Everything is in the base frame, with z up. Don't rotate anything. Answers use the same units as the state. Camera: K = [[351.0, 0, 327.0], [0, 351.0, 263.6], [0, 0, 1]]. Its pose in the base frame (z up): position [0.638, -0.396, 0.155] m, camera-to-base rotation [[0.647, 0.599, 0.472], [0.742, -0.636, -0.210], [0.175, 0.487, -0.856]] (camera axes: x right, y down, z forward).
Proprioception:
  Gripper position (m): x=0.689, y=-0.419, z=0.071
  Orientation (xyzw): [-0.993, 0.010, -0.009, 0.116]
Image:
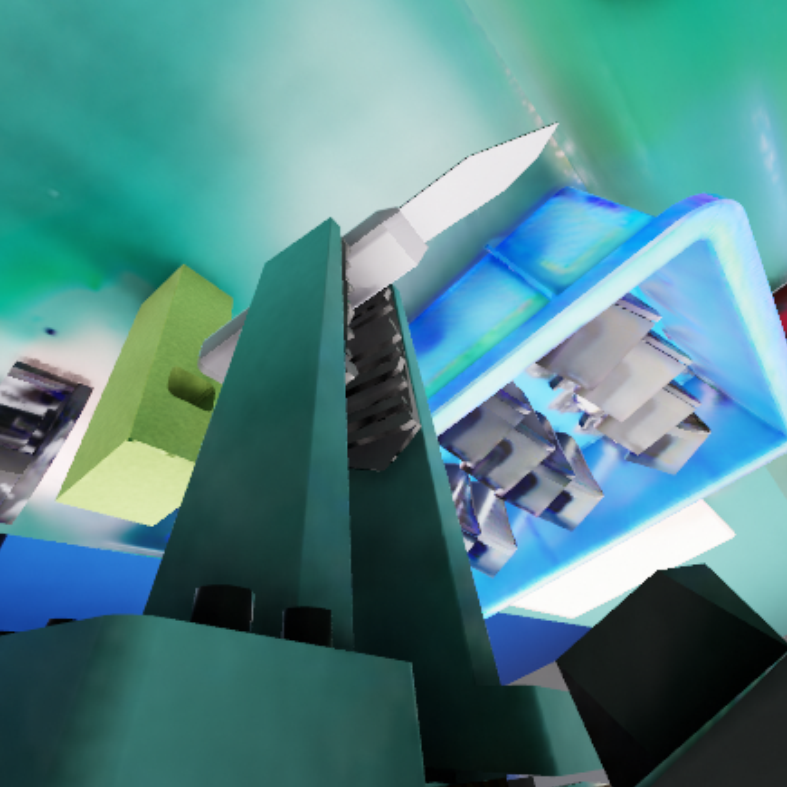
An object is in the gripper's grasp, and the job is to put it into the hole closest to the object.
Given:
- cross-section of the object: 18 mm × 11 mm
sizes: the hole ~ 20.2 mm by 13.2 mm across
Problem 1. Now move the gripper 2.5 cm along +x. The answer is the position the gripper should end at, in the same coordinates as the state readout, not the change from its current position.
x=0.714, y=-0.419, z=0.071
